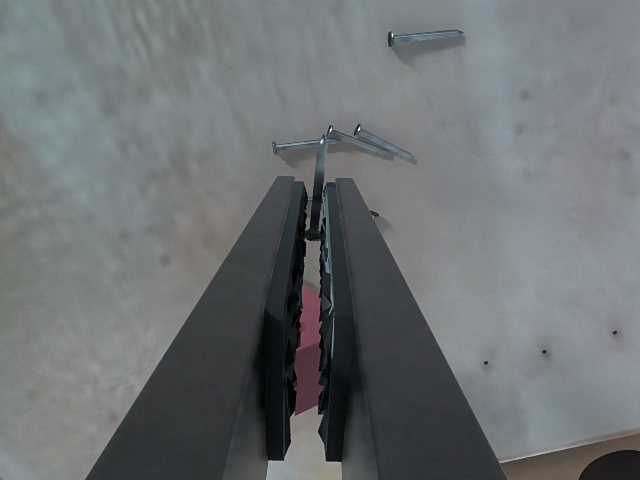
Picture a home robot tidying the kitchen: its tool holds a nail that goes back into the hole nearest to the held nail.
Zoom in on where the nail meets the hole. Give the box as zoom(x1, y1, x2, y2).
zoom(160, 110, 500, 450)
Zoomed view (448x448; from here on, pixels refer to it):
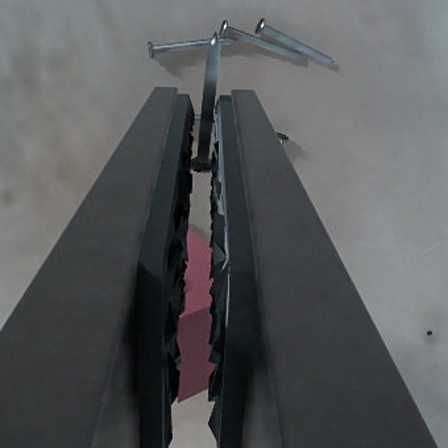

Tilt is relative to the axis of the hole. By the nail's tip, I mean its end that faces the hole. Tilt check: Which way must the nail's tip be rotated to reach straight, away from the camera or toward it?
The tip must be rotated 10.9° toward the camera.

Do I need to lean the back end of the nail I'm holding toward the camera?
No.

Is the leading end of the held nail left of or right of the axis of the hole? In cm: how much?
Right, 0.48 cm

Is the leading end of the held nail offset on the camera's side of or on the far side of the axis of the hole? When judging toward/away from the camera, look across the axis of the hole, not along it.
Camera's side

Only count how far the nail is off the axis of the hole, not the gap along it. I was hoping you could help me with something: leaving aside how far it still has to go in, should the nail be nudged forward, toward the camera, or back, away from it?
back

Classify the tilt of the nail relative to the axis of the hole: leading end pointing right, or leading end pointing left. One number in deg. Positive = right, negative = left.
-5.8

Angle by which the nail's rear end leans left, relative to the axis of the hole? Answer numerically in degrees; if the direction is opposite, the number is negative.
-5.8

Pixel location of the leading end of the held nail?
(201, 166)

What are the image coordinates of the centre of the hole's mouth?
(181, 286)

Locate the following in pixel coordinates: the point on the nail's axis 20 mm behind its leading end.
(213, 56)

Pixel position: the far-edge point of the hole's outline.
(181, 278)

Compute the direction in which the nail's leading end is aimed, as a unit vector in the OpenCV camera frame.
[-0.10, 0.85, 0.53]

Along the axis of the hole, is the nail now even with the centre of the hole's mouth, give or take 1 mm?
No

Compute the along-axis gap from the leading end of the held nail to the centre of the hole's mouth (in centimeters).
3.14 cm

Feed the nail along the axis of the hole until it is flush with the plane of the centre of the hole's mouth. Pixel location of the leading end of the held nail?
(205, 314)
